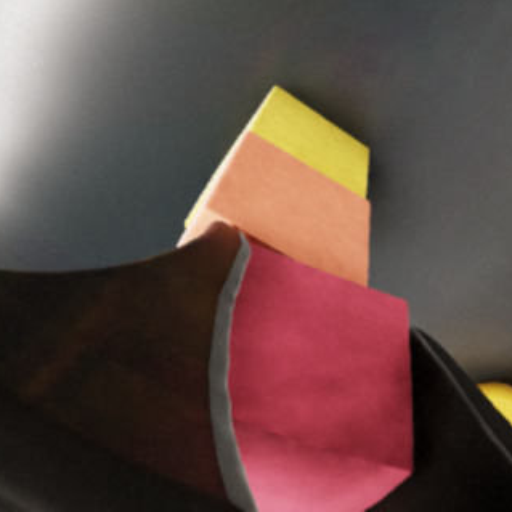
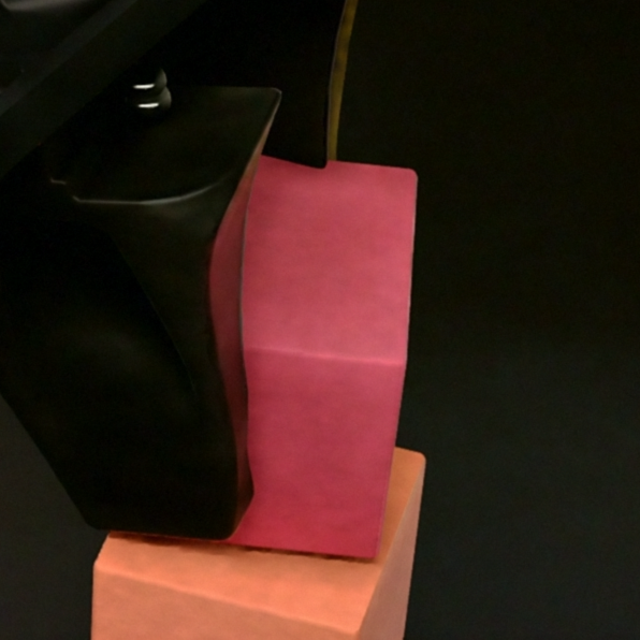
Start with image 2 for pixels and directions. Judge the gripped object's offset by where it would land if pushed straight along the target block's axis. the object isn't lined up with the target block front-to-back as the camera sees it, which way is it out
back, away from the camera

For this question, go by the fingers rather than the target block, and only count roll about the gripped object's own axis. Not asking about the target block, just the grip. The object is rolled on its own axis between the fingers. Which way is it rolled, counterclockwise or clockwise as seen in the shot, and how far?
Counterclockwise, 11°

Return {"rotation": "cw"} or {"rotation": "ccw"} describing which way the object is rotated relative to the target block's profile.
{"rotation": "ccw"}

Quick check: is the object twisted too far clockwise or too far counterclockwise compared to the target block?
counterclockwise

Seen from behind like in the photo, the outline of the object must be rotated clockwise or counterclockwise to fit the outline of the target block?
clockwise

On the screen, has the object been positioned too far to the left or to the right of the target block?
It has been positioned too far to the left.

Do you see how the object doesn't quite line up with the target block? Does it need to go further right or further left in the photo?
It needs to go further right.

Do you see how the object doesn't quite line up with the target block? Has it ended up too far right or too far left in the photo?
It's ended up too far left.
